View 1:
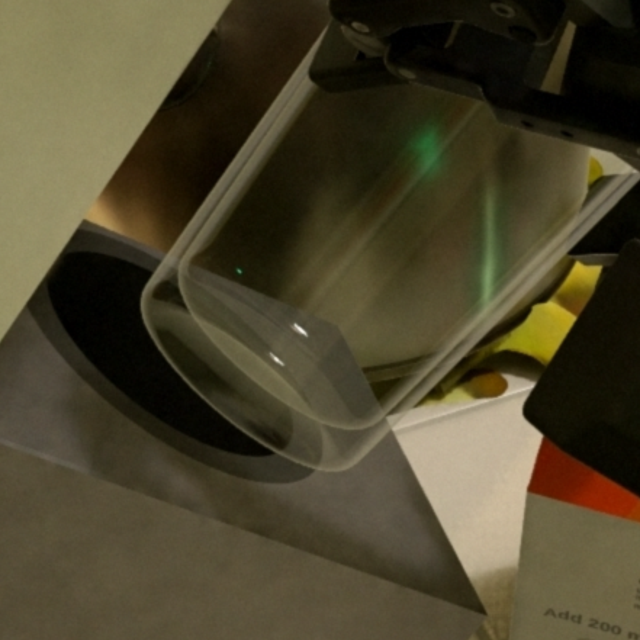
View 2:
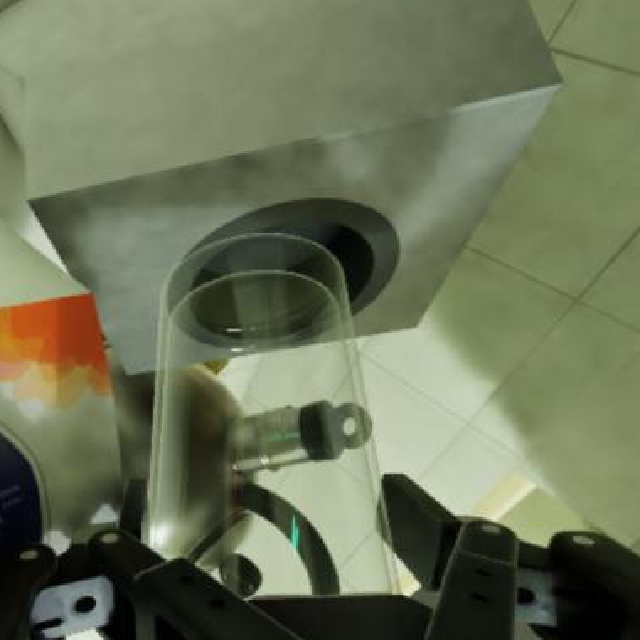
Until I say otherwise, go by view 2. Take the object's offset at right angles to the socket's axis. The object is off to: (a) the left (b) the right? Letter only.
a
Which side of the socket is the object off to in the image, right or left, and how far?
Left, 11 mm
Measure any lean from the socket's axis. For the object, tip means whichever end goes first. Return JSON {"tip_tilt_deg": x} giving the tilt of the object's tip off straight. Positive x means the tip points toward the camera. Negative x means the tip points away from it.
{"tip_tilt_deg": 4}
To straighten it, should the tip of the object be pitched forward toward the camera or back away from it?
The tip should be pitched back away from the camera.
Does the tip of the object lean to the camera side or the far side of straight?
It leans to the camera side, by 4°.
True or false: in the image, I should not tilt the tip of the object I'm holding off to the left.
False
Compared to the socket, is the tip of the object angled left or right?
Right.
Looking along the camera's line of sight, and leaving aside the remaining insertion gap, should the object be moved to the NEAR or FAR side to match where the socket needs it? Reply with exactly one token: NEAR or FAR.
FAR
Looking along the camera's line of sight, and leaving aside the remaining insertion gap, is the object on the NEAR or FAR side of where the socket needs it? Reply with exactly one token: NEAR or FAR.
NEAR
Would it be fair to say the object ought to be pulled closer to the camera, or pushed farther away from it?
pushed
